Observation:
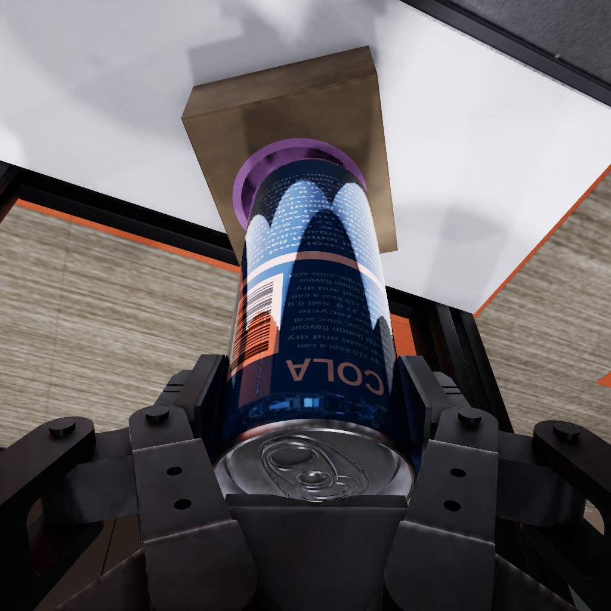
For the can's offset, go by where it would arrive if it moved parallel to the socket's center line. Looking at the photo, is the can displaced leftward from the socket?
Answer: No
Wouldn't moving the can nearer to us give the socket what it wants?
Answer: No
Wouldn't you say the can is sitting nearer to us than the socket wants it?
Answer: Yes
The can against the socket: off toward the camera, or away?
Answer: toward the camera
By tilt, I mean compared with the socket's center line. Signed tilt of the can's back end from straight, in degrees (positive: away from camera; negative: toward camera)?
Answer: -2°
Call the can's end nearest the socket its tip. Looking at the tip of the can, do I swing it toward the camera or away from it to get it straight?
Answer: Toward
